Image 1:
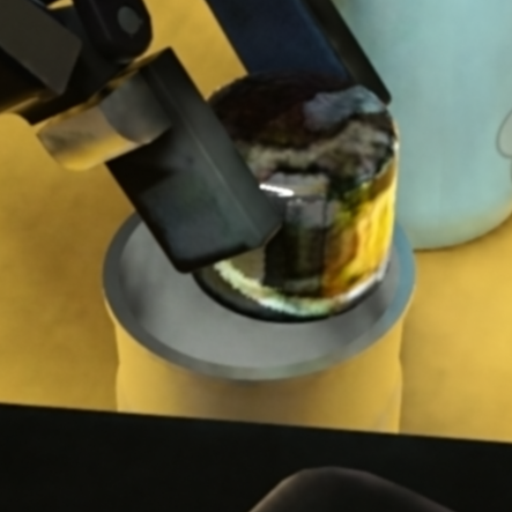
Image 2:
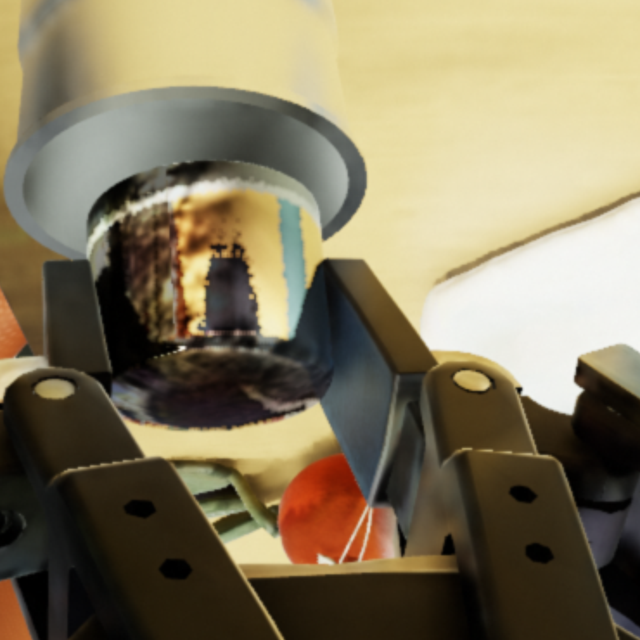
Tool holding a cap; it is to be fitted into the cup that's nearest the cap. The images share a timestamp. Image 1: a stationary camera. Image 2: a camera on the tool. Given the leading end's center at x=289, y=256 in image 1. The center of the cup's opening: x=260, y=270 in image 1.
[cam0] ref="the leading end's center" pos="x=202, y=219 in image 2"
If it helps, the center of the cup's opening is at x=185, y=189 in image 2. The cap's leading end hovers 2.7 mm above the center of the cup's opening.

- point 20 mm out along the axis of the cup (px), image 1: x=259, y=187
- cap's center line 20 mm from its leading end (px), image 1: x=290, y=171
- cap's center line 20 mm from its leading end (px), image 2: x=209, y=331
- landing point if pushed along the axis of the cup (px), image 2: x=202, y=204
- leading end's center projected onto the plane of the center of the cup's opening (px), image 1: x=288, y=267
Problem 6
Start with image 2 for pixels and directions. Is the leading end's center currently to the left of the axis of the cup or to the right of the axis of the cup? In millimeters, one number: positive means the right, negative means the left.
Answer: +3
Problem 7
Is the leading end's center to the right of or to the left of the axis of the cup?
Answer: right
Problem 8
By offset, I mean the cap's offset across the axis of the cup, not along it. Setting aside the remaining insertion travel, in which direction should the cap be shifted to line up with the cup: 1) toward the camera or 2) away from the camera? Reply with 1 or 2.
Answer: 1
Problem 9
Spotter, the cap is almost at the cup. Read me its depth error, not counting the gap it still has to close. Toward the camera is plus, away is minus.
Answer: -5 mm
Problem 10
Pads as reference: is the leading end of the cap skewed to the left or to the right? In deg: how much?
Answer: 2.4 degrees right
